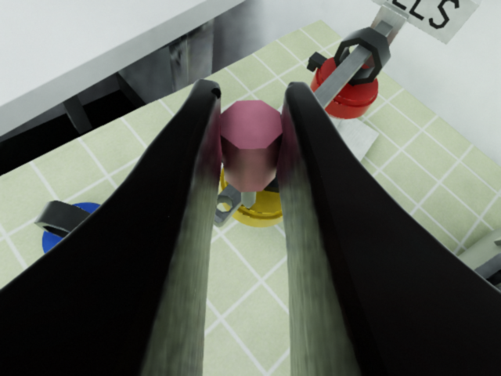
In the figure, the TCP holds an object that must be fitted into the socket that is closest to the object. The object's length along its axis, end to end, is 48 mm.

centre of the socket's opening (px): (224, 203)
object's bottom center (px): (248, 205)
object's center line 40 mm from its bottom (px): (250, 142)
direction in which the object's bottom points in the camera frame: [-0.02, 0.47, 0.88]
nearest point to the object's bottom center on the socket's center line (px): (226, 192)
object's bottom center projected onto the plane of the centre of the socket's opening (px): (244, 215)
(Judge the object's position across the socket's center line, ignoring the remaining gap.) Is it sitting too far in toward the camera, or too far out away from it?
Too far in toward the camera
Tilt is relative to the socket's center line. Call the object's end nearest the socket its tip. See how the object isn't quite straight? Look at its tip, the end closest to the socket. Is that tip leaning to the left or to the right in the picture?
Right
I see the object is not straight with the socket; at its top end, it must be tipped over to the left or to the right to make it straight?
It must be tipped to the right.
